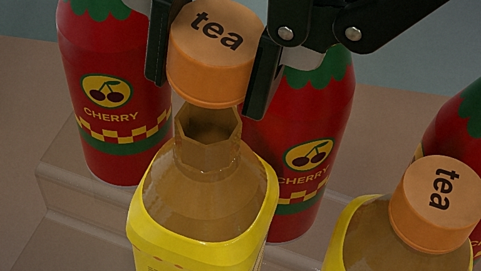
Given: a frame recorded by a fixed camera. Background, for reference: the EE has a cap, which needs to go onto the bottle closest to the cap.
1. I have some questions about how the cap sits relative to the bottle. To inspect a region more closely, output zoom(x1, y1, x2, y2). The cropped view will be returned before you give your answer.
zoom(140, 0, 350, 210)
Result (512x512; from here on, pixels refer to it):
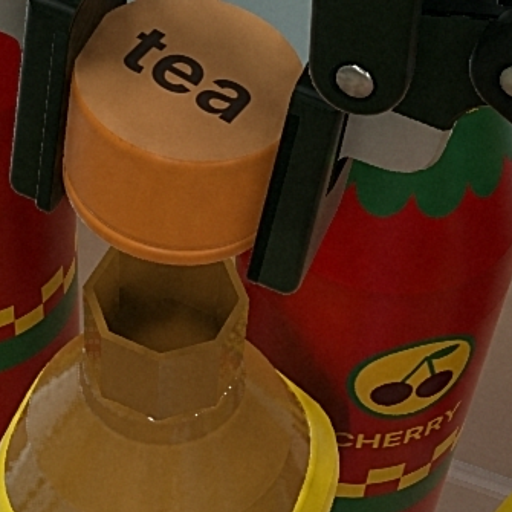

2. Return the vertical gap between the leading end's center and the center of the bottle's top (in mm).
30.5 mm

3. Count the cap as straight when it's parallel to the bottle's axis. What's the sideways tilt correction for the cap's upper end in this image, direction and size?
Left, 4.2°

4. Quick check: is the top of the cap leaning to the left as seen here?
No.

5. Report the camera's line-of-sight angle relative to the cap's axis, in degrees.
42.3 degrees

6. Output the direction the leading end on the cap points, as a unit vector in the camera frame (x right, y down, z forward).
[-0.14, 0.59, 0.79]

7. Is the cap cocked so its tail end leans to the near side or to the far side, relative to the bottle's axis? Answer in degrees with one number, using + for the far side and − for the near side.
1.2

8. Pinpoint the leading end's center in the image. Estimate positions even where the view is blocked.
[175, 182]

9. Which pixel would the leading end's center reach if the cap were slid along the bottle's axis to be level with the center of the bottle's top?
[169, 312]

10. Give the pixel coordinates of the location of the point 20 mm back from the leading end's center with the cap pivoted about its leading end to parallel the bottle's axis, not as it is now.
[179, 79]

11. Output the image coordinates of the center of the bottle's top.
[166, 293]

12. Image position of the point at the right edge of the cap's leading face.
[286, 192]

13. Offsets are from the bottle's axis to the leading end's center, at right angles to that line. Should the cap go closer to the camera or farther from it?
Farther
